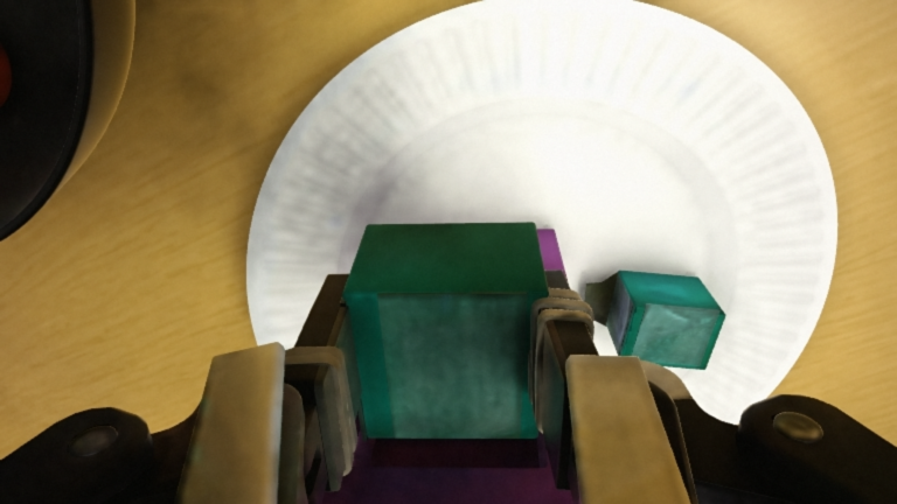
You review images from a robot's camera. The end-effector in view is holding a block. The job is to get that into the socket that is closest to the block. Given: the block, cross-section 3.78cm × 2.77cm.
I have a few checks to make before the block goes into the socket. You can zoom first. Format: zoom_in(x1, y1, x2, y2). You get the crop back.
zoom_in(250, 94, 660, 504)
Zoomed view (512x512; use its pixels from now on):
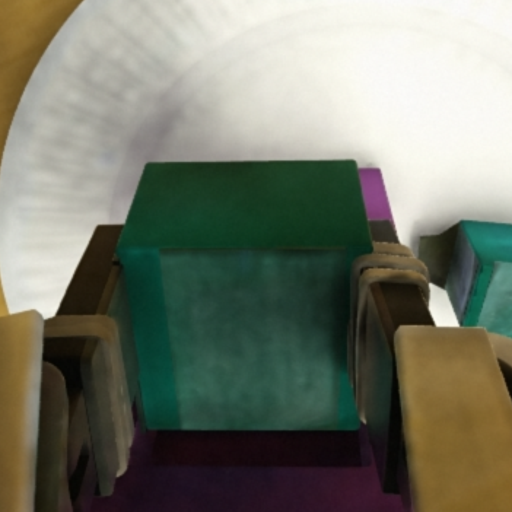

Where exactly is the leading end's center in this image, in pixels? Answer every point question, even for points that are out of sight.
(252, 376)

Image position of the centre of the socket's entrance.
(252, 399)

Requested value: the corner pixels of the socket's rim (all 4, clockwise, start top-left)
(157, 343), (358, 345), (374, 470), (124, 464)

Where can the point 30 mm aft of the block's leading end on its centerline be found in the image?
(247, 245)

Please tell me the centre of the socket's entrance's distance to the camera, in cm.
13.6 cm

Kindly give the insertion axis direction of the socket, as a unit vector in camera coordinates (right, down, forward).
[0.03, 0.89, 0.46]

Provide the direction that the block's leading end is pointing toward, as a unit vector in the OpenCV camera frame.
[0.03, 0.85, 0.52]

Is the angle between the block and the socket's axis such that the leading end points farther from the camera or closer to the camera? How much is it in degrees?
farther, 4 degrees

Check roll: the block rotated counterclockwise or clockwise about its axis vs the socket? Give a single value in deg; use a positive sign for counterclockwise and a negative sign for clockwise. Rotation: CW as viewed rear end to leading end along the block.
+1

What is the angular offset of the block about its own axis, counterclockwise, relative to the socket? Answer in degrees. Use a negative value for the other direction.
+1

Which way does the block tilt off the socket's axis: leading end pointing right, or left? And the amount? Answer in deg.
0 degrees

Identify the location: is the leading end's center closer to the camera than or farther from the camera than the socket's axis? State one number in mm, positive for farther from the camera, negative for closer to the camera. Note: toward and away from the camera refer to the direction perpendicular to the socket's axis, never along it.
+2.3

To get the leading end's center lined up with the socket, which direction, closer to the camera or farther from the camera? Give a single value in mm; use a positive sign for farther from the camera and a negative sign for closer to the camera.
-2.3

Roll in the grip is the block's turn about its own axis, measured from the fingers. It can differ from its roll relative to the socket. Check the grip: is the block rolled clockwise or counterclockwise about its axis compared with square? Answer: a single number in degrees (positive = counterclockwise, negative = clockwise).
-2

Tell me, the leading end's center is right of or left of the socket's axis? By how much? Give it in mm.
right, 0.2 mm
